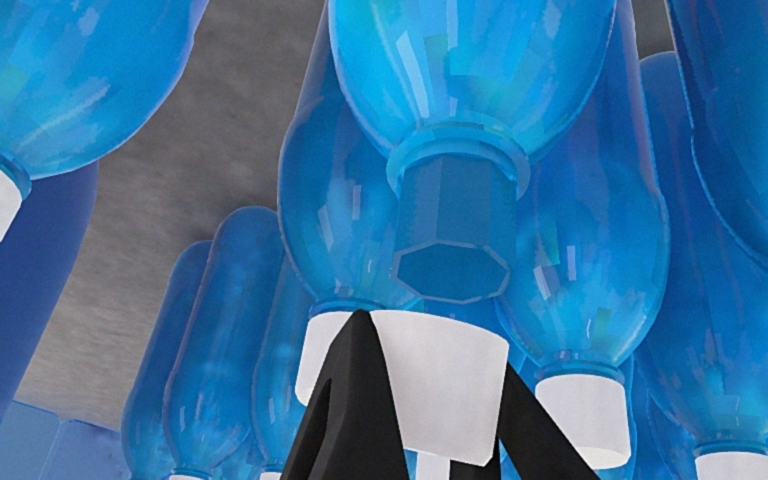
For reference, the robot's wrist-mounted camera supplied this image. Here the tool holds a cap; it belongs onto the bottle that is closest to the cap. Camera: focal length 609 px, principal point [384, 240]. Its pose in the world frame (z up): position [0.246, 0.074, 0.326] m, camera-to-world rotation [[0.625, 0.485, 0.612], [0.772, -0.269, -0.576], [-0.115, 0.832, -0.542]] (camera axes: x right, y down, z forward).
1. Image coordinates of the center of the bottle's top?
[450, 274]
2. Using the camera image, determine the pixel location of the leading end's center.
[435, 332]
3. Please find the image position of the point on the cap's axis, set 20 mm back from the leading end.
[416, 428]
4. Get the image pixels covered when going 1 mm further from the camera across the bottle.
2.5
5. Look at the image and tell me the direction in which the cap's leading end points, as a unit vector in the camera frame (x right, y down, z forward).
[0.22, -0.92, 0.32]
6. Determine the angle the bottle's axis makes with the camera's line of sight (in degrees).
60°
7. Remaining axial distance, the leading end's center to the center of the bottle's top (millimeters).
6.7 mm
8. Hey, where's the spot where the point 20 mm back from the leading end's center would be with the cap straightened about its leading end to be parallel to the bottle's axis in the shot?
[428, 426]
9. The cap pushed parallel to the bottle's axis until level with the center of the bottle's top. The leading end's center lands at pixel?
[437, 303]
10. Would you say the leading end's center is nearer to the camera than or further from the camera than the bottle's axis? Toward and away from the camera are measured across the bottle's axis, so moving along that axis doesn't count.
Further
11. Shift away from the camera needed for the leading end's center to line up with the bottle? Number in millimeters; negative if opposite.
-13.1
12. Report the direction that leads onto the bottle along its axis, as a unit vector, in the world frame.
[0.00, 0.00, -1.00]
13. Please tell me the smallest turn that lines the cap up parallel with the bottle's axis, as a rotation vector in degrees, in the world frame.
[-13, -7, 0]
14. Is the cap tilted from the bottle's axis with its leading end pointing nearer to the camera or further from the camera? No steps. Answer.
Nearer
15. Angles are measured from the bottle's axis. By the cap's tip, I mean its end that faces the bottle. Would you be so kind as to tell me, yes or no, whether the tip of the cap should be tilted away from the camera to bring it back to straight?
Yes
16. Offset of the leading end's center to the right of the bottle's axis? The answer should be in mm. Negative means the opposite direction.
-2.3
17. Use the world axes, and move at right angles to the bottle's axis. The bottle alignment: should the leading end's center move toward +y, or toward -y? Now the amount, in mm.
+y, 9.6 mm
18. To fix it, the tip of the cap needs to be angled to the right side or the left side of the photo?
It needs to be angled to the left side.
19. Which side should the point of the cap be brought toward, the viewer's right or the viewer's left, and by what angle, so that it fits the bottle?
The viewer's left, 7°
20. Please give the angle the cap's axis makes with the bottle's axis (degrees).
15°
